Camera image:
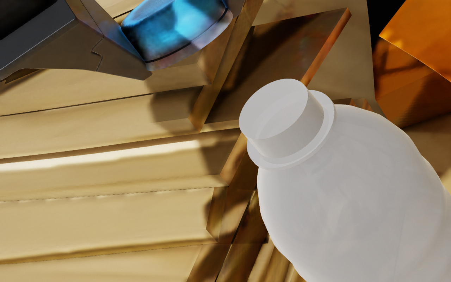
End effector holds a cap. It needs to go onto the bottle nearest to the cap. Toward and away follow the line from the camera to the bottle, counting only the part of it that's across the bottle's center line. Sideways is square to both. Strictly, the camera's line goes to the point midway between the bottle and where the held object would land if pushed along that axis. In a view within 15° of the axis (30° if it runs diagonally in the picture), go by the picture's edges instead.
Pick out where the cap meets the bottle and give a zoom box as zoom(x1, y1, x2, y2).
zoom(80, 0, 340, 260)
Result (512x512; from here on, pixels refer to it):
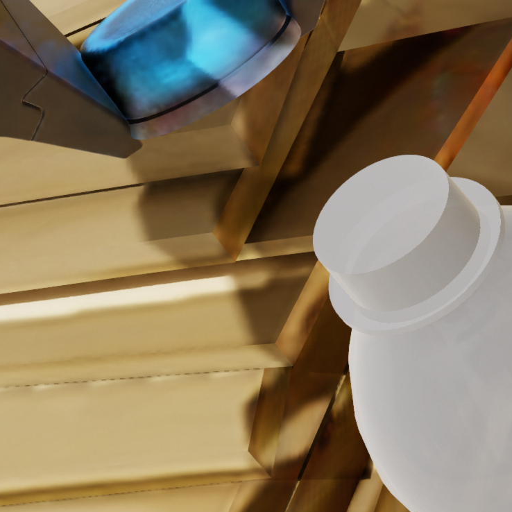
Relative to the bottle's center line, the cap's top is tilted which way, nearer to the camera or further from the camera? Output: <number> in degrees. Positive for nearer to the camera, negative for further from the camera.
-19
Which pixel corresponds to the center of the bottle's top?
(379, 213)
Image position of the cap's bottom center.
(215, 81)
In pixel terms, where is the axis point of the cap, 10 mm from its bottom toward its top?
(181, 29)
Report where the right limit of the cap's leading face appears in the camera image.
(299, 26)
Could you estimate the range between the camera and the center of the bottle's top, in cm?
31.9 cm
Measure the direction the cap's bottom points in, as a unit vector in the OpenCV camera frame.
[0.51, 0.79, 0.34]
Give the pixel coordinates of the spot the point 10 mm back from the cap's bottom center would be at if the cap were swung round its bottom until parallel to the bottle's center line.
(181, 38)
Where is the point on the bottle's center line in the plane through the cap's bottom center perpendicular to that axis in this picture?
(264, 58)
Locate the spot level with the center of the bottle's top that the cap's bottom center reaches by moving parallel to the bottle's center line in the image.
(332, 232)
